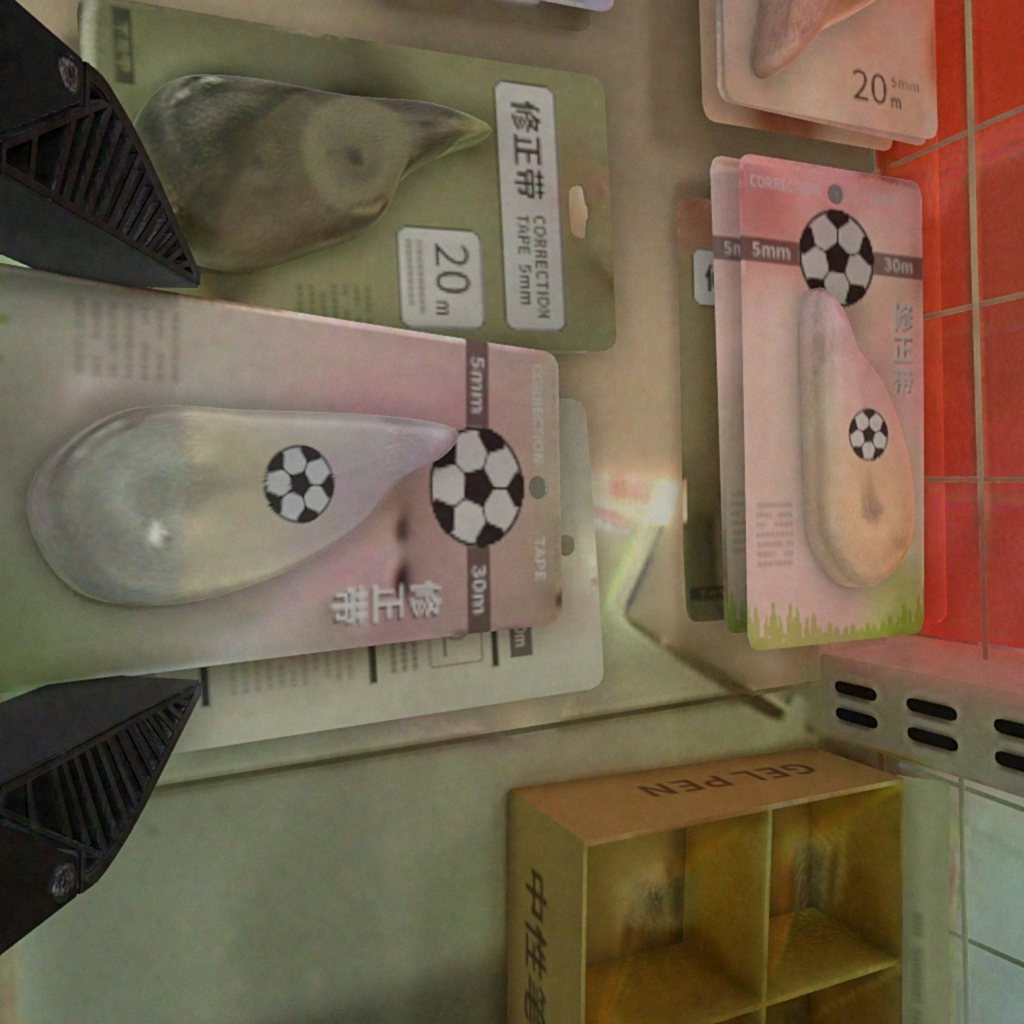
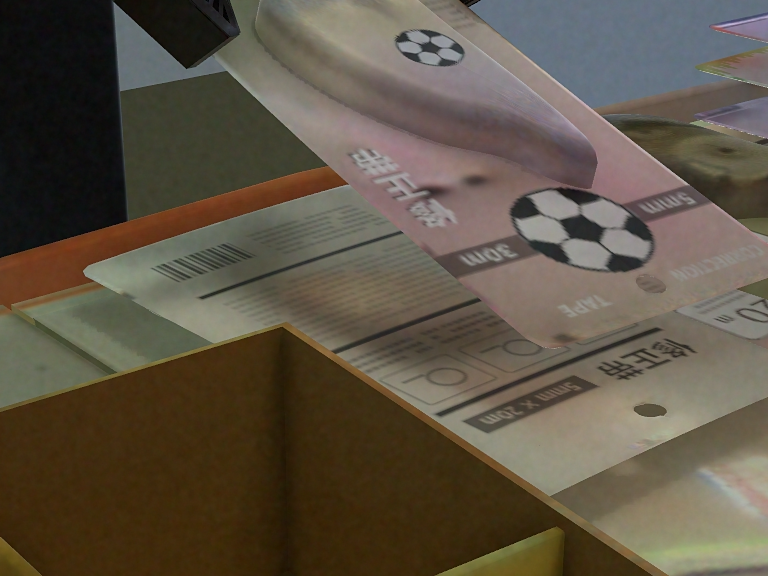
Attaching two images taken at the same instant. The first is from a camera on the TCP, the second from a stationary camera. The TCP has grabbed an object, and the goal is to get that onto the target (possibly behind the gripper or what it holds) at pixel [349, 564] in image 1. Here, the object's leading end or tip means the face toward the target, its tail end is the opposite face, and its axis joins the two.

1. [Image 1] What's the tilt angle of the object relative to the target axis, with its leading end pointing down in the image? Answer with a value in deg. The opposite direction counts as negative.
-1

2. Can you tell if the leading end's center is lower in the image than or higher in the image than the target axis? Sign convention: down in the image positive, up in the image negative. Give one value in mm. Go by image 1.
-22

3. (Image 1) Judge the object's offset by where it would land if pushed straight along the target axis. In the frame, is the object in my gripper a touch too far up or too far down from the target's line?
up

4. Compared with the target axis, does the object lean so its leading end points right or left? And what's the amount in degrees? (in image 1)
19° left

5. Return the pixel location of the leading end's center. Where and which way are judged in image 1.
(312, 484)

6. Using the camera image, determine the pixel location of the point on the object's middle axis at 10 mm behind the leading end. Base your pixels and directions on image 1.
(334, 484)

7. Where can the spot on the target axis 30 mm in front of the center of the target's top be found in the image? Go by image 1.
(378, 571)

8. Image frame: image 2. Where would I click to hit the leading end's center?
(445, 119)

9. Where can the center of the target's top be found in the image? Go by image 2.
(421, 307)

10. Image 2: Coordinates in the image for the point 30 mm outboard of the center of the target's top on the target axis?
(423, 186)

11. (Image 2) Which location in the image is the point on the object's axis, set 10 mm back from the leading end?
(454, 84)

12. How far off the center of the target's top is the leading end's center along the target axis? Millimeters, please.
38 mm

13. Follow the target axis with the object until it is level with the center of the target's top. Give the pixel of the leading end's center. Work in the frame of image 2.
(443, 264)

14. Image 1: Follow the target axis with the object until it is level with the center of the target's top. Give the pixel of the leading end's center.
(285, 487)
